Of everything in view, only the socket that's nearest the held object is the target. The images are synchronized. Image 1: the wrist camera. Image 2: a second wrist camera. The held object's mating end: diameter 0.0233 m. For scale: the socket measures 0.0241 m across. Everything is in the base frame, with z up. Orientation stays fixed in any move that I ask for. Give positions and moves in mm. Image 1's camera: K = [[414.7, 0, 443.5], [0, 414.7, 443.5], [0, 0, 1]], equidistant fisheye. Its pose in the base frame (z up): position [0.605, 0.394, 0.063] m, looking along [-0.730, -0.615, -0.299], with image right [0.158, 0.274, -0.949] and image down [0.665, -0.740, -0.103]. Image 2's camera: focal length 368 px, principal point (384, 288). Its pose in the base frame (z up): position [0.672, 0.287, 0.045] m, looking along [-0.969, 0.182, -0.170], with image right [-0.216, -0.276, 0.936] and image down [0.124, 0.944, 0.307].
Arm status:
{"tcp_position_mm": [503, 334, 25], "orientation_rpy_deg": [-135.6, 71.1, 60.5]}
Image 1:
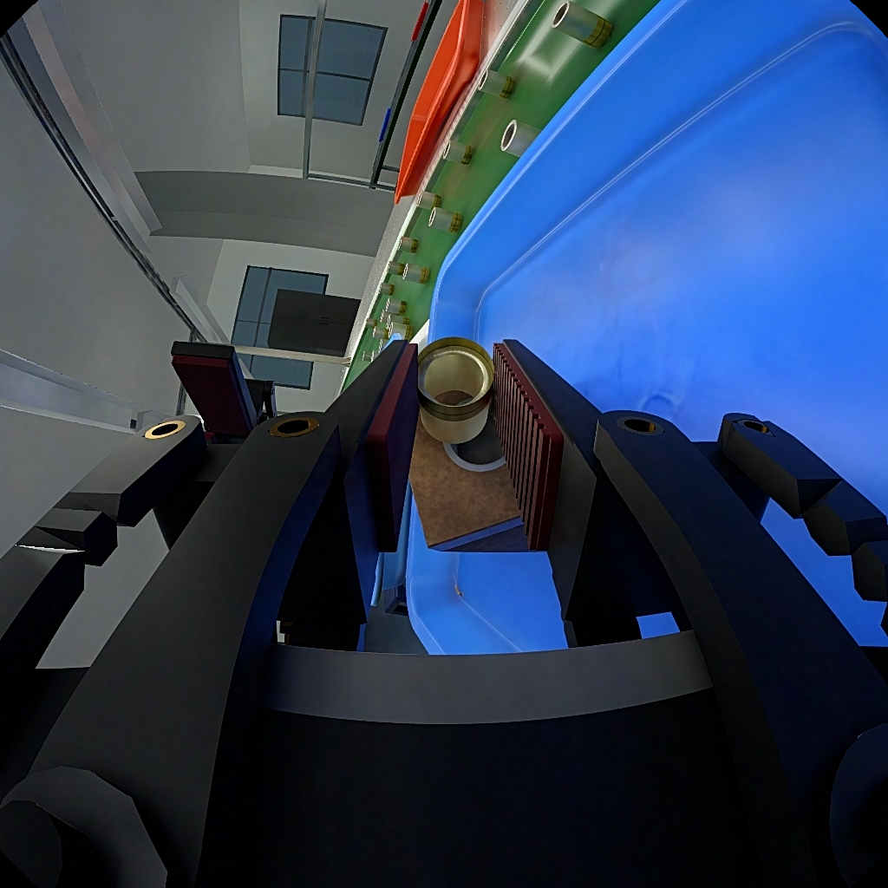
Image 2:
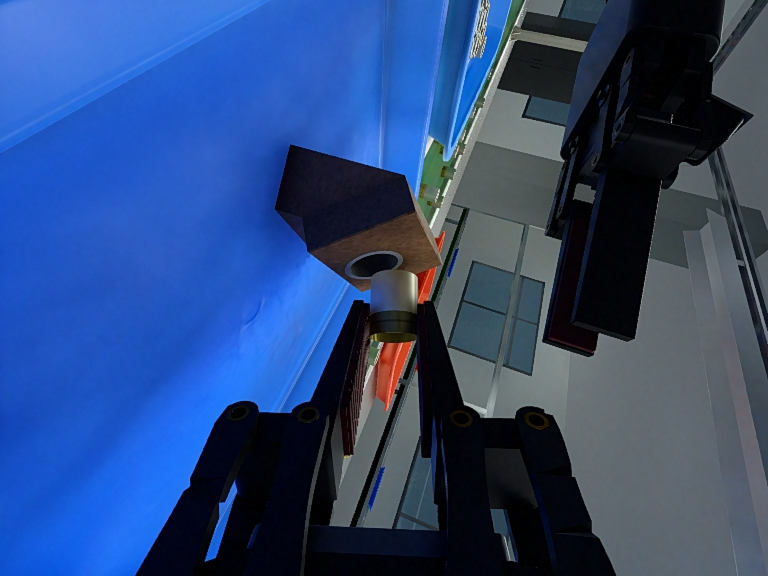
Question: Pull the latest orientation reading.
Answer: [-135.6, 71.1, 60.5]
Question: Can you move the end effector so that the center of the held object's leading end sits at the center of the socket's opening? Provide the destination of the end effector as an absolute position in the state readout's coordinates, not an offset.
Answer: [507, 330, 14]
